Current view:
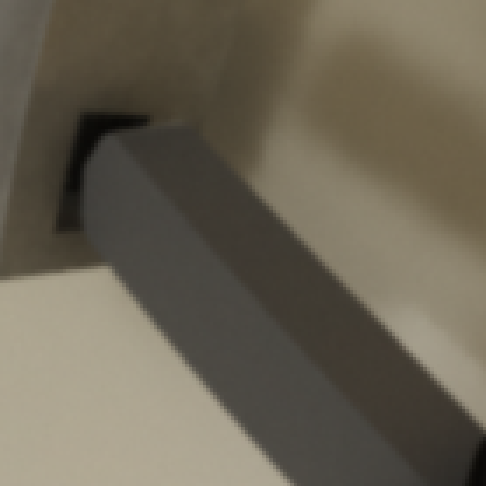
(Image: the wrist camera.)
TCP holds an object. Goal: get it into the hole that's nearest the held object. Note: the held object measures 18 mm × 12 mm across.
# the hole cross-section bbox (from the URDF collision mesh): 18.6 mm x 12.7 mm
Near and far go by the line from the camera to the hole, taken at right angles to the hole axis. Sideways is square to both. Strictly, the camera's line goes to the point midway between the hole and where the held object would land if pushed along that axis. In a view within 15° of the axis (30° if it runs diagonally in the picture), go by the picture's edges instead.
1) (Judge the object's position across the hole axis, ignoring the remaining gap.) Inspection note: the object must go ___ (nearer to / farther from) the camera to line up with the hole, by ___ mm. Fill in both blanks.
Farther from, 2.5 mm
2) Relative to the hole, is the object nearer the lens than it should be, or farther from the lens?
Nearer
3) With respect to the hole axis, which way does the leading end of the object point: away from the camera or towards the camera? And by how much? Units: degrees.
9° towards
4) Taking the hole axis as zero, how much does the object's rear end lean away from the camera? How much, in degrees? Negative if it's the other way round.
9
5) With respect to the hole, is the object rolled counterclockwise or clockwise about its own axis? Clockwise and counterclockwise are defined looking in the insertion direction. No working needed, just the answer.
Counterclockwise
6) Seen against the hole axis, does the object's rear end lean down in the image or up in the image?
Down
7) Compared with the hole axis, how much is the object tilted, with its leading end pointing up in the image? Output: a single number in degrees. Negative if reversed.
11
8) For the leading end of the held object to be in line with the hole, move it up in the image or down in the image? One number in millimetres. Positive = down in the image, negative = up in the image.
2.9
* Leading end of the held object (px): (119, 161)
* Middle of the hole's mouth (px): (101, 173)
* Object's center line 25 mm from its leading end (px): (224, 283)
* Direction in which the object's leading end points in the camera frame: [-0.68, -0.67, 0.30]
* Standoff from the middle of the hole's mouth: 4.4 mm
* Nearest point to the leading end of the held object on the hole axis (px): (117, 185)
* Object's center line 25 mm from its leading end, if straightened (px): (236, 243)
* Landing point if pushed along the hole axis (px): (103, 150)
